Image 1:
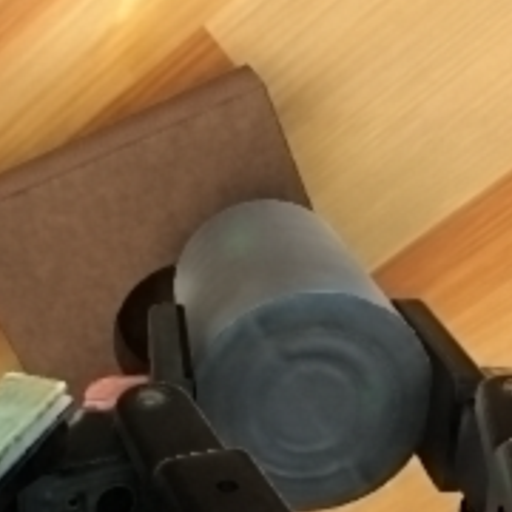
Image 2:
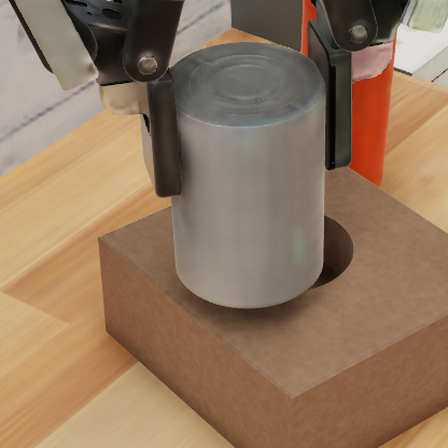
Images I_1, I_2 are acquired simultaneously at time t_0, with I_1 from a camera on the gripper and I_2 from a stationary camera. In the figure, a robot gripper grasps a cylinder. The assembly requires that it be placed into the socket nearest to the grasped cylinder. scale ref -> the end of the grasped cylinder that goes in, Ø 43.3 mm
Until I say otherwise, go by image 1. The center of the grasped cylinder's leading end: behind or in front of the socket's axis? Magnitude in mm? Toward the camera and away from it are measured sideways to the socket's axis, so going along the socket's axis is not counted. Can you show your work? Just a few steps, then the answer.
Image 1: leading end at (262, 285), socket at (197, 339)
Image 2: leading end at (249, 262), socket at (281, 248)
Let g be the gap along the axis, d the offset away from image 1's camera, and s the offset to the right in image 1
s ≈ 19.1 mm
In image 1 it looks -11.3 mm out along the axis: 0.43 g + 0.9 d - 0.09 s = -11.3
In image 2 it looks -4.1 mm out along the axis: 0.8 g + 0.53 d - 0.27 s = -4.1
Solving: g = 12.3 mm, d = -16.5 mm
=> 16.5 mm in front
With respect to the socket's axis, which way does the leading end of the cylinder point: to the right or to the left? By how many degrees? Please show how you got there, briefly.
Leading end at (262, 285)
50 mm back along its center line: (299, 377)
If it were straight, that would be at (295, 382)
The difference has a component of 5.0 px to the right
At about 5.35 px/mm, that's 5.0 / 5.35 = 0.9 mm
Its tail end leans asin(0.9 / 50) = 1° that way, so its leading end points to the left
=> 1° left
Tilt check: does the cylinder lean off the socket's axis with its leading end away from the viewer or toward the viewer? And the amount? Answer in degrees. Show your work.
If it were straight, the cylinder would be seen about 23° from end-on
It's seen about 22° from end-on
Its tail end leans 23 - 22 = 1° toward the viewer, so its leading end points away from the viewer
=> 1° away
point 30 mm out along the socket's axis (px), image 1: (203, 394)
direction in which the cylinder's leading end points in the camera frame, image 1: [-0.04, -0.35, 0.94]
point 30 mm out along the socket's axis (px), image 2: (281, 167)
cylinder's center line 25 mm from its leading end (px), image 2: (247, 192)
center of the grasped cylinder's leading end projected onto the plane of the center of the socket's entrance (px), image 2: (250, 295)
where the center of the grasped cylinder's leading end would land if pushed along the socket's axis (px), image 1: (256, 267)
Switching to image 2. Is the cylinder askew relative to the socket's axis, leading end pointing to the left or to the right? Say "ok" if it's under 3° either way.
ok
